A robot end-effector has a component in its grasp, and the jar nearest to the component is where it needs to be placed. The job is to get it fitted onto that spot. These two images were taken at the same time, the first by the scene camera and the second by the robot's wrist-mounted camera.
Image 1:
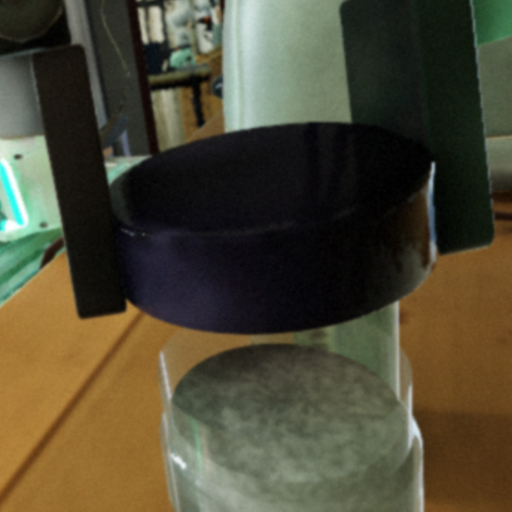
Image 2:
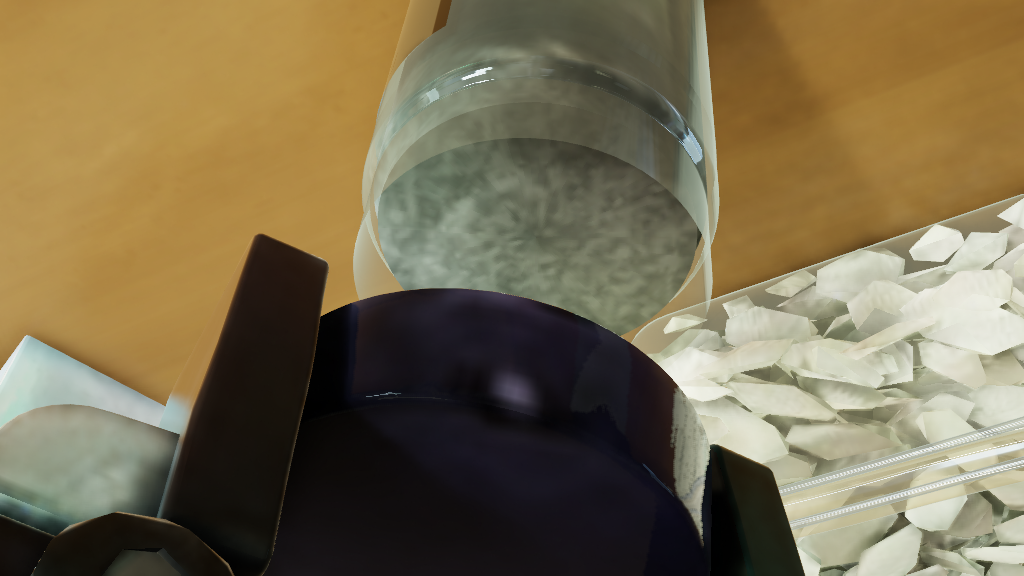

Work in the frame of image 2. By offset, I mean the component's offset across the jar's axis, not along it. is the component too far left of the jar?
yes

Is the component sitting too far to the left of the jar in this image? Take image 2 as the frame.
Yes

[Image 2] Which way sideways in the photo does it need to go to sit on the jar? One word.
right

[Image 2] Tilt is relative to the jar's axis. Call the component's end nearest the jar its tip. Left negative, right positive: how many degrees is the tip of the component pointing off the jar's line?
3°

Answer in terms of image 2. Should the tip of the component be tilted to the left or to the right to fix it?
The tip should be tilted to the left.

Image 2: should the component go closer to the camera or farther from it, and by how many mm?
closer to the camera, 3 mm

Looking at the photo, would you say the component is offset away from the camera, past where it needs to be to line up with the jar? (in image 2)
Yes
